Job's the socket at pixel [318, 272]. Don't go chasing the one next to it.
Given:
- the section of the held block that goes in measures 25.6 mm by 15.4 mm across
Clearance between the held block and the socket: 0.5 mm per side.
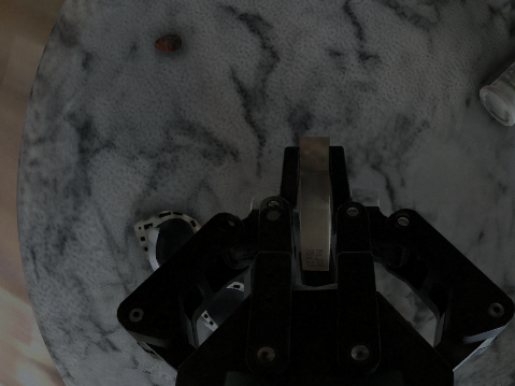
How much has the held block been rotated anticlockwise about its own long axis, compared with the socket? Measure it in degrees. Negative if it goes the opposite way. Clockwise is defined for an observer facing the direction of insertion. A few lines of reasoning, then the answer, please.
Across its leading end, its midline runs from (304, 253) to (329, 253)
Matched to the socket, that would run from (304, 255) to (329, 251)
So it's rolled about 10° clockwise
Answer: -10

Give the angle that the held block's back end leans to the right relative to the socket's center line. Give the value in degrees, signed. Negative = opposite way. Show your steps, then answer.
Leading end at (316, 253)
50 mm back along its center line: (311, 193)
If it were straight, that would be at (312, 194)
The difference has a component of 0.8 px to the left
At about 2.04 px/mm, that's 0.8 / 2.04 = 0.4 mm
Its back end leans asin(0.4 / 50) = 0° that way
Answer: 0

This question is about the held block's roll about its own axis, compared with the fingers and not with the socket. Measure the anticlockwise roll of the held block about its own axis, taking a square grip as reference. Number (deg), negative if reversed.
-4

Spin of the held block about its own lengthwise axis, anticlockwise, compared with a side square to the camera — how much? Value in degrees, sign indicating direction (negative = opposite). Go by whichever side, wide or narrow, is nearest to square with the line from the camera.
-7

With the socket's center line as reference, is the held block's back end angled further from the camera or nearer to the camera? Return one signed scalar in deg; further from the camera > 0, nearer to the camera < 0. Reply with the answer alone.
1

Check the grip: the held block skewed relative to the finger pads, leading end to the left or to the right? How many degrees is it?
2° right

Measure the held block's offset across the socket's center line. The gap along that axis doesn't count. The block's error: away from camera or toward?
Away from the camera.

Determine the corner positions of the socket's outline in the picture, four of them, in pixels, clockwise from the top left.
(301, 255), (329, 251), (335, 289), (306, 293)

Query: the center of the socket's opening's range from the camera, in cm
22.6 cm

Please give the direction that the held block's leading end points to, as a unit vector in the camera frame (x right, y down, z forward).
[0.09, 0.82, 0.56]

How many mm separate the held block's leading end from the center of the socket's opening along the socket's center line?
3.5 mm

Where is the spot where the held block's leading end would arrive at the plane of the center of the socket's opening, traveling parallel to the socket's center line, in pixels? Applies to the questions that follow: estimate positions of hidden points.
(317, 257)

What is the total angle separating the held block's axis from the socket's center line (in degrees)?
1

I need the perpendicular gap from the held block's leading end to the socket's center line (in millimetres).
10.7
